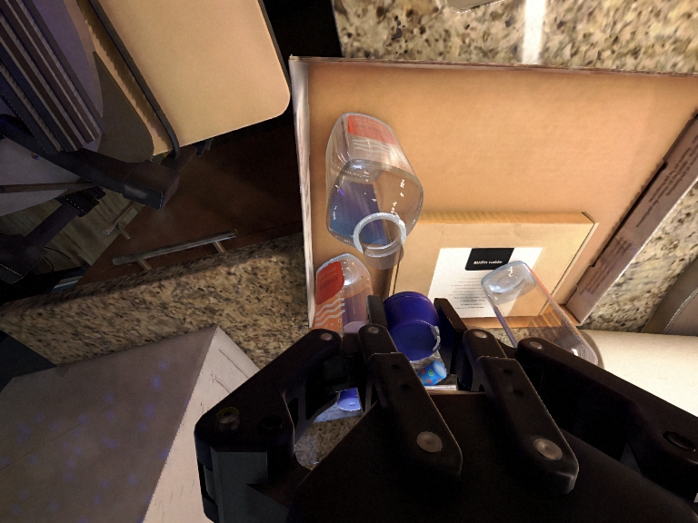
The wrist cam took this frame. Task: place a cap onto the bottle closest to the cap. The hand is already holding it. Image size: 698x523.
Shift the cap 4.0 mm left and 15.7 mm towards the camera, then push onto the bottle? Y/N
No. Swing the cap's tail end 9° away from the camera, pivoting on its leading end. Then make that move, and guide it straight on.
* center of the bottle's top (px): (384, 254)
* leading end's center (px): (405, 312)
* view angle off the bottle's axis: 40°
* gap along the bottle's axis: 31.8 mm
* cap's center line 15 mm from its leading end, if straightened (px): (411, 336)
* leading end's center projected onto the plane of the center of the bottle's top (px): (395, 272)
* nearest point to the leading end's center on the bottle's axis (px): (393, 294)
